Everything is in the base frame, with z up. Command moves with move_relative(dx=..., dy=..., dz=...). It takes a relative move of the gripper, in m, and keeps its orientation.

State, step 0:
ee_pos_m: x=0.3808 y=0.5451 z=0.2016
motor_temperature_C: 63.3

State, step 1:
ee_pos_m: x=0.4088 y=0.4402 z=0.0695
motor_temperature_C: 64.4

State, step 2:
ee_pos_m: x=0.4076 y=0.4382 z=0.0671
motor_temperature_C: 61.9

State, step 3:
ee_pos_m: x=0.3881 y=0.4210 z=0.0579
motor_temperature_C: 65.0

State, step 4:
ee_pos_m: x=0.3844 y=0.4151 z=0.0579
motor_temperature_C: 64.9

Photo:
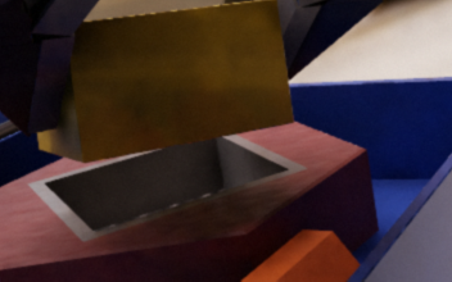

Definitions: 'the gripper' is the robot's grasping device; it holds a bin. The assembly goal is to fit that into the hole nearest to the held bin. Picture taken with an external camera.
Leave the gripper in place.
move_relative(dx=0.0000, dy=0.0000, dz=0.0000)
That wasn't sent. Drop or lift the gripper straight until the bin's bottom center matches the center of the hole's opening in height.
move_relative(dx=0.0000, dy=0.0000, dz=-0.0164)
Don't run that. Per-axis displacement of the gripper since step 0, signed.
x=0.0036 y=-0.1300 z=-0.1437
